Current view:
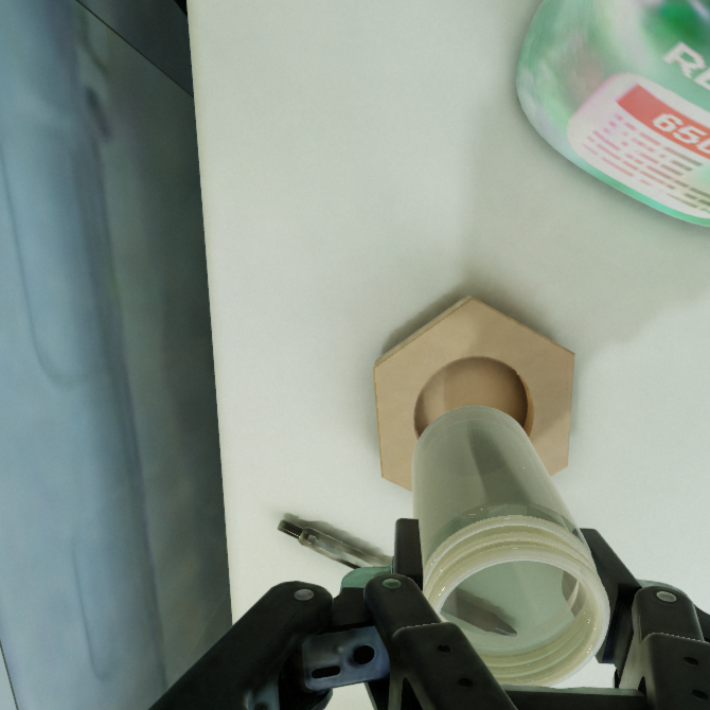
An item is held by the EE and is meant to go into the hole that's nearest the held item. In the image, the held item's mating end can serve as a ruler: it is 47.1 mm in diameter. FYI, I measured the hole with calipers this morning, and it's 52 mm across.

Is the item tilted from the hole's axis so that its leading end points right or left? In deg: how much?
1° left
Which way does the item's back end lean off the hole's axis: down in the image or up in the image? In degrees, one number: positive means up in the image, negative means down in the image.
-5
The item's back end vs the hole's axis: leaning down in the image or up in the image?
down
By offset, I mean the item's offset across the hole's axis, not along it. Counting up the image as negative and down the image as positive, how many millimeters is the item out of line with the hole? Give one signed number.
+10.8 mm
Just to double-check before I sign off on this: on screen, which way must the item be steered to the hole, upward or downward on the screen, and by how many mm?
Upward, 10.8 mm
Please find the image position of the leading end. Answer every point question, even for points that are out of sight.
(471, 462)
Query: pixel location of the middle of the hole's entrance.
(473, 418)
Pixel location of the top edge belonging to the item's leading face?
(475, 404)
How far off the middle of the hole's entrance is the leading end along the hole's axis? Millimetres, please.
Unclear from nearly end-on: probably 8 to 35 mm. A look from the side would help.
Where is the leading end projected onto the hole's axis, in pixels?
(480, 435)
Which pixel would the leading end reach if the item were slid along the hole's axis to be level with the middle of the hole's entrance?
(464, 443)
